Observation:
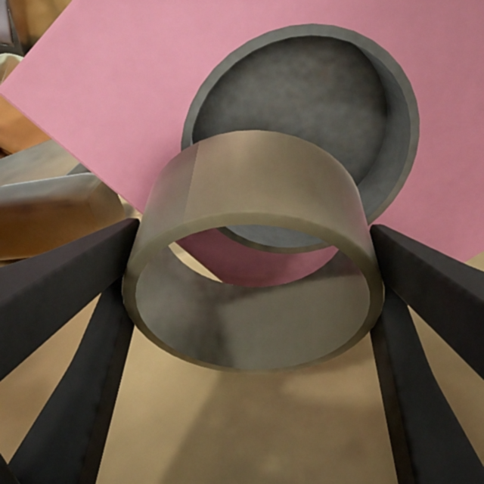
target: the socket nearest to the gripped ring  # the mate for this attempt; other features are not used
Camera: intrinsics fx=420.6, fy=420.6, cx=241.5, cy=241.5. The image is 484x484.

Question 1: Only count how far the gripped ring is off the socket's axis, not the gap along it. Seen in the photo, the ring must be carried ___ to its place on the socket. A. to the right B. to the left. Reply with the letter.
A

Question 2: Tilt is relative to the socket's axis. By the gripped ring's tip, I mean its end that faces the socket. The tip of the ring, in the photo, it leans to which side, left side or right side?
right

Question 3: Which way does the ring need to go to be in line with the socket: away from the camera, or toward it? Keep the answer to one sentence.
It needs to go toward the camera.

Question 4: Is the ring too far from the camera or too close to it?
Too far from the camera, by 10.2 mm.

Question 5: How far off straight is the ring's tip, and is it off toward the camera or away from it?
8°, toward the camera

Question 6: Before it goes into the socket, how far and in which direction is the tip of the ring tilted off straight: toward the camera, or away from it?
8° toward the camera
